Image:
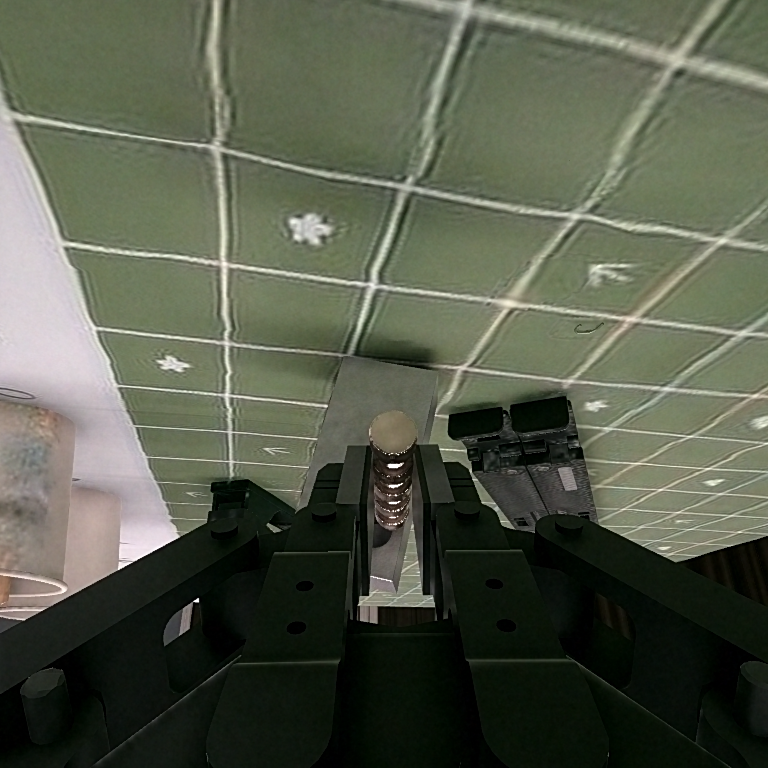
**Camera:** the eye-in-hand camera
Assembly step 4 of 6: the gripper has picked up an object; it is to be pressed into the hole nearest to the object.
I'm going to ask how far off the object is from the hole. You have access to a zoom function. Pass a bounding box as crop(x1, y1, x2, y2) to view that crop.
crop(330, 500, 440, 610)
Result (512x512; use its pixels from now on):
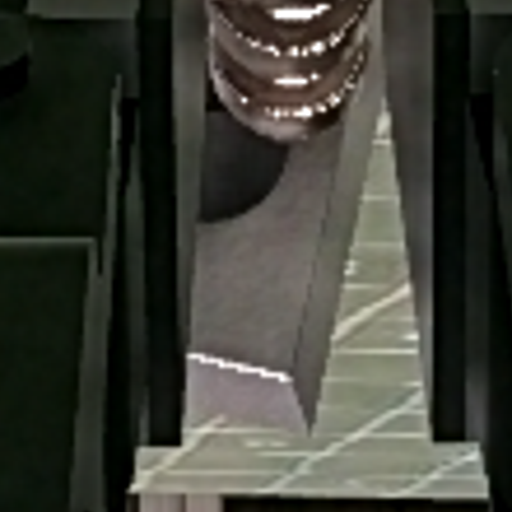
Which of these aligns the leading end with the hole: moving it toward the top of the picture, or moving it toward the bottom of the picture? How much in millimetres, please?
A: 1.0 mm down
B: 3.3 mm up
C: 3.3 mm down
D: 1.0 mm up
C
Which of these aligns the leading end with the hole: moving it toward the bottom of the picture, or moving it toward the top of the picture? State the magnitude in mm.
down, 3.3 mm
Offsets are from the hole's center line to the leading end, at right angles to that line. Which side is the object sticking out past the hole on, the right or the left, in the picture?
right
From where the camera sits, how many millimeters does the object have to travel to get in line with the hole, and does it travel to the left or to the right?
6.2 mm, to the left
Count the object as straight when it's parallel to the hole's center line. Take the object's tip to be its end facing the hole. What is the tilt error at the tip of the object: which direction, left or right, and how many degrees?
Left, 4°
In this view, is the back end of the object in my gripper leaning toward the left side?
No
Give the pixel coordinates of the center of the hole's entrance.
(208, 140)
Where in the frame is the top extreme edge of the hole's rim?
(209, 60)
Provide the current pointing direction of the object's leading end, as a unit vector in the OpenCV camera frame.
[0.01, 0.47, 0.88]
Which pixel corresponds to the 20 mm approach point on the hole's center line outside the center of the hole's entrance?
(184, 72)
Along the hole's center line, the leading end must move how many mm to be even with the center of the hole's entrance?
Hard to tell from nearly end-on: probably 0 to 6 mm. A side view would help.
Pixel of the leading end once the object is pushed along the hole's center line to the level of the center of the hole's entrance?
(289, 96)
